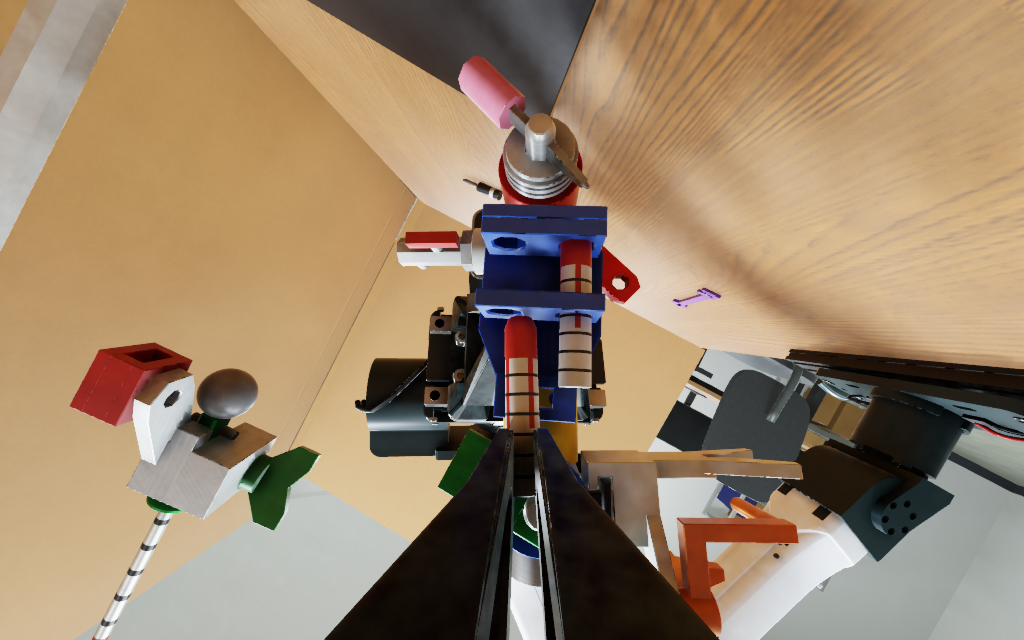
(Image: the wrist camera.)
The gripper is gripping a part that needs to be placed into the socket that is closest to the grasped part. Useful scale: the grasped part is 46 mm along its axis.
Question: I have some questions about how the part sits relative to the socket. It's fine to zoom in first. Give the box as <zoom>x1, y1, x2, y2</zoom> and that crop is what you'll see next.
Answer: <zoom>430, 240, 610, 420</zoom>
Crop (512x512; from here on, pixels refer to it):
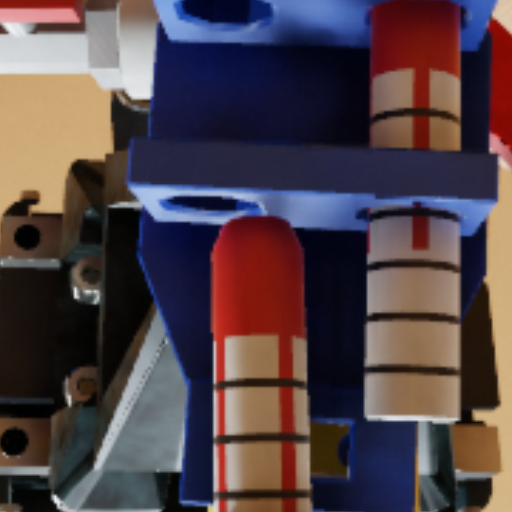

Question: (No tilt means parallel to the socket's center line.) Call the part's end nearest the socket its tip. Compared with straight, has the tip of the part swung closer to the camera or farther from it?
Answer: farther

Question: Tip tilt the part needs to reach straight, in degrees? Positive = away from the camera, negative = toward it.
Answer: -5°

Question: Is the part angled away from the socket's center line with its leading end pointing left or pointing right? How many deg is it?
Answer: left, 4 degrees

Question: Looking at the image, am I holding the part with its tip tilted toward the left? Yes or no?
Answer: Yes

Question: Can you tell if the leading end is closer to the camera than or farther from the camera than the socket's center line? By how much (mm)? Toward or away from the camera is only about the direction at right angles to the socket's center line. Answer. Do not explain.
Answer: closer, 2.0 mm

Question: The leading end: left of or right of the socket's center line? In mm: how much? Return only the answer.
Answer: right, 4.6 mm
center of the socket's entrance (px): (212, 206)
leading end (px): (256, 223)
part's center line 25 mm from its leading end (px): (262, 479)
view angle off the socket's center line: 79 degrees
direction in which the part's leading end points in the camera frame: [-0.01, -0.97, 0.26]
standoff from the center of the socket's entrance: 1.9 mm
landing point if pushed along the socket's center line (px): (257, 204)
